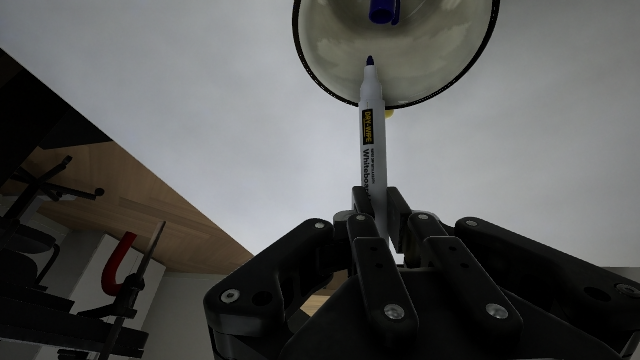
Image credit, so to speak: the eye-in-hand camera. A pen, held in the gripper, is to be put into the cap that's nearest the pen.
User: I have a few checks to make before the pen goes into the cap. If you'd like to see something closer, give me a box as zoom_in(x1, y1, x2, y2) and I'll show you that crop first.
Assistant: zoom_in(320, 0, 460, 140)
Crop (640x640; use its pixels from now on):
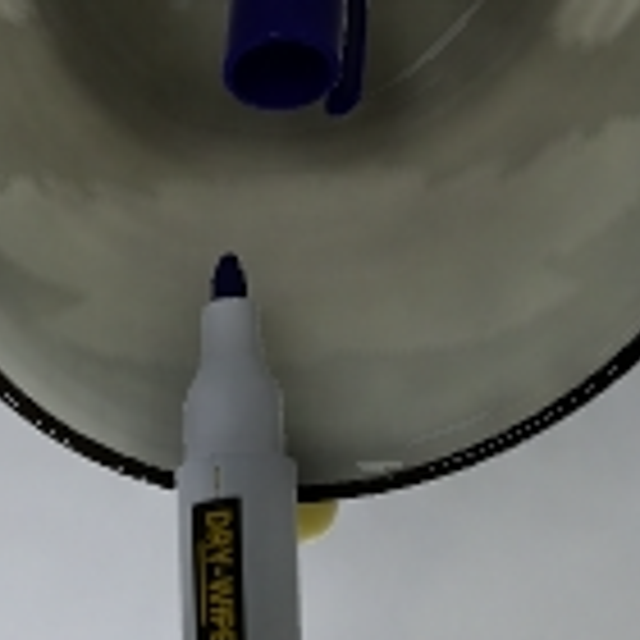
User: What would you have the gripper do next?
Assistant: Swing the pen's back end 7.0 degrees to the left and 3.1 degrees nearer to the camera, pivoting on its leading end. Shift the pen 4.7 mm to the right and 3.2 mm further from the camera. Then guide it straight in.
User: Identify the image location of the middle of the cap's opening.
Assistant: [280, 74]
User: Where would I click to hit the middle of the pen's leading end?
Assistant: [227, 253]
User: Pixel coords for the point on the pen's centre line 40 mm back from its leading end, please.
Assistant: [238, 558]
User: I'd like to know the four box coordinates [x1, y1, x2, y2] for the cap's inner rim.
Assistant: [231, 41, 331, 106]
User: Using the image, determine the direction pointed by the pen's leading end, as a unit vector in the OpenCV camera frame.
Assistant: [-0.02, -1.00, 0.06]
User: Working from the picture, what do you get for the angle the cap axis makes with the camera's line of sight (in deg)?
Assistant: 55.1 degrees
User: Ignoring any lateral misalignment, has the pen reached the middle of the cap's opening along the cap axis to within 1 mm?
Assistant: no
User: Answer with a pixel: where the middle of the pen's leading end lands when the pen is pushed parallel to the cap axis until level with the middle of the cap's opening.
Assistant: [246, 58]
